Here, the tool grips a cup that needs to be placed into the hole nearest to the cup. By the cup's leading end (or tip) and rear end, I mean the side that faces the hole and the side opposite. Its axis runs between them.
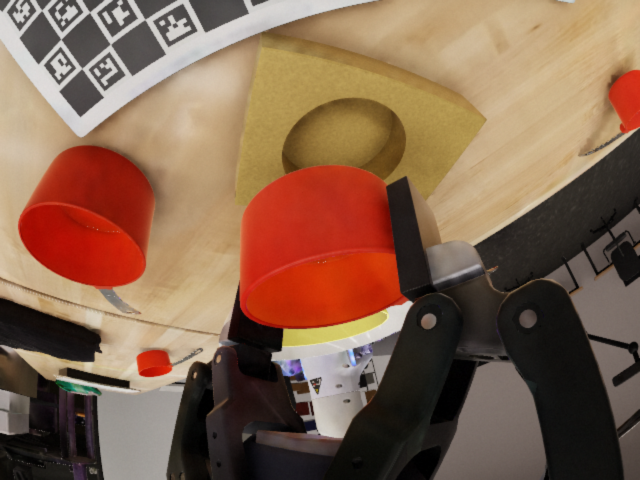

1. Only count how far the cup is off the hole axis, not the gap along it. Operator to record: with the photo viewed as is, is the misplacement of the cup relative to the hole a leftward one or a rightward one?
Leftward

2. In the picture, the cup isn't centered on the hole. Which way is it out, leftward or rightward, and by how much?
Leftward, 20 mm
